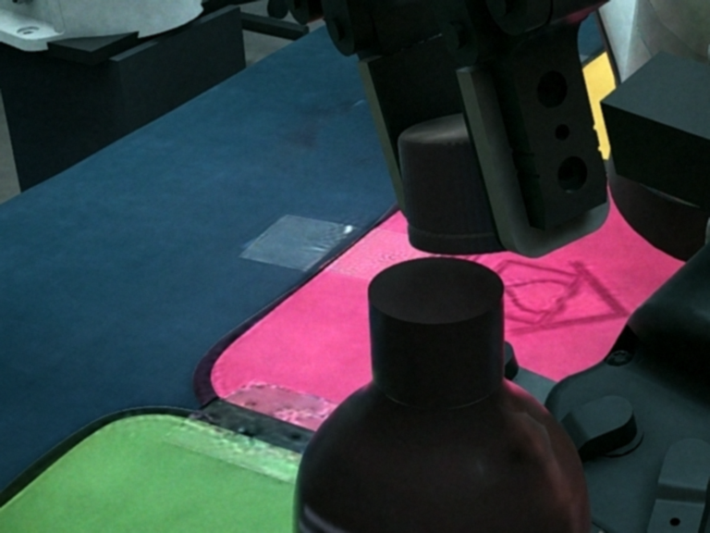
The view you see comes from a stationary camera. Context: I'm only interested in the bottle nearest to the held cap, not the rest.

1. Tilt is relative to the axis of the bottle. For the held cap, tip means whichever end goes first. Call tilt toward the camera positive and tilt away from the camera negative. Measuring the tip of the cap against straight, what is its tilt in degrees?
+13.2°
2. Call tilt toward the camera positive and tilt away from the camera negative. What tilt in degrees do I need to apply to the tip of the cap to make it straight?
-13.2°
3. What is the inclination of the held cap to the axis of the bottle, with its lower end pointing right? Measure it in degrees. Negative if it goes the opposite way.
5.6
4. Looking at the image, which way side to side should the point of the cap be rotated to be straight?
Left
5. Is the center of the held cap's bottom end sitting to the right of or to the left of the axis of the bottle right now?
right
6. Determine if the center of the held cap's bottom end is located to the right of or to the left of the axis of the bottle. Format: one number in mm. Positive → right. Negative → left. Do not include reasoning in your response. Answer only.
11.3
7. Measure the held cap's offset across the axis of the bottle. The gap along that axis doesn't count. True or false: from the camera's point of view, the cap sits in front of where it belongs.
False
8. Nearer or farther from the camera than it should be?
farther
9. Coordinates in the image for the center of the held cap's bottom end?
[490, 235]
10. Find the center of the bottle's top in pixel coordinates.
[435, 288]
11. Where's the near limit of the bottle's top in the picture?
[435, 324]
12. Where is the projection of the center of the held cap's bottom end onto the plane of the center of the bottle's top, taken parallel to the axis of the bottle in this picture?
[491, 280]
